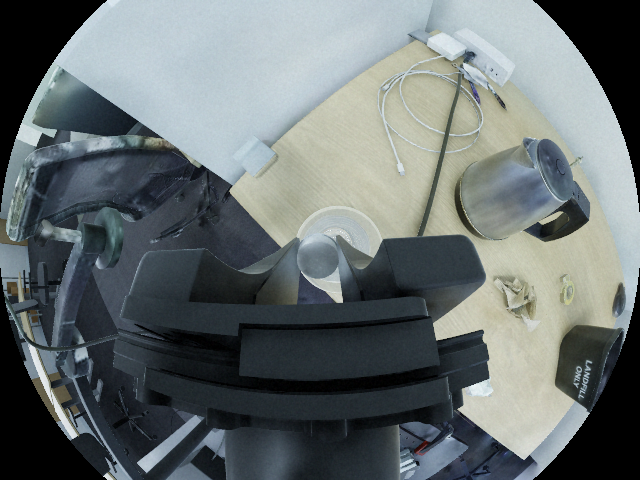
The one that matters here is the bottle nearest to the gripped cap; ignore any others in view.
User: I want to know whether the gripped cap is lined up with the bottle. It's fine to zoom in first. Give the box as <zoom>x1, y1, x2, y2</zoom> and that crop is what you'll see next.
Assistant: <zoom>260, 200, 360, 300</zoom>
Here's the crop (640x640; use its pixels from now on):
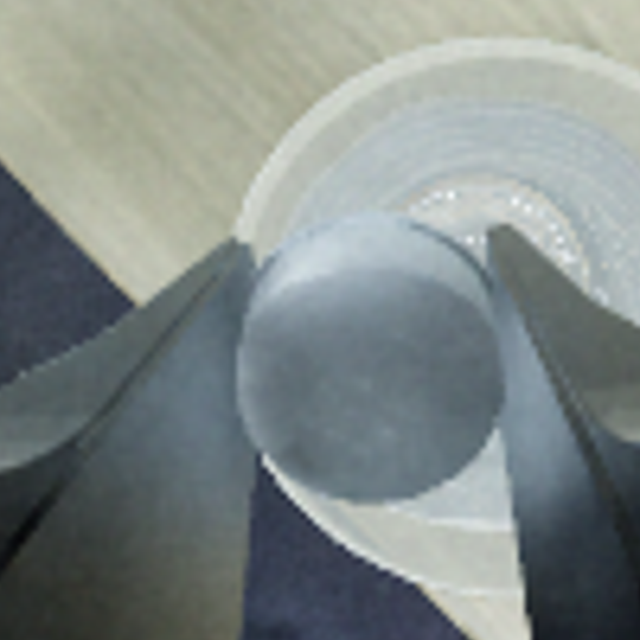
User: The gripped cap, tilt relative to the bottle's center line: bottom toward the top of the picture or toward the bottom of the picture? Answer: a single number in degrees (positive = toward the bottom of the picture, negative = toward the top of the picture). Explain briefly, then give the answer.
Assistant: Bottom at (372, 341)
10 mm back along its center line: (369, 381)
If it were straight, that would be at (360, 337)
The difference has a component of 43.8 px toward the bottom of the picture
At about 10.2 px/mm, that's 43.8 / 10.2 = 4.3 mm
Its back end leans asin(4.3 / 10) = 25° that way, so its bottom points toward the top of the picture
Final answer: -25
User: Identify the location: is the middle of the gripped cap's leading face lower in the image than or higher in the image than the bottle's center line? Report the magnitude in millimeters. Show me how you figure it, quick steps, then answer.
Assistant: Bottom at (372, 341), bottle at (475, 286)
Gap along the axis ≈ 8.4 mm
Pushed straight on, it lands at (381, 343)
Its miss has a component of 56.0 px toward the bottom of the picture
Scale that way ≈ 9.05 px/mm
Offset = 56.0 / 9.05 = 6.2 mm
Final answer: 6.2 mm lower
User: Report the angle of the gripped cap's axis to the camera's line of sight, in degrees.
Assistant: 24
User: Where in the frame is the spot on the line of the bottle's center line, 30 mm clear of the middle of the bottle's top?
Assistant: (459, 263)
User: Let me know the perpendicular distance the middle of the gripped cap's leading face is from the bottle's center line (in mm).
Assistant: 12.1
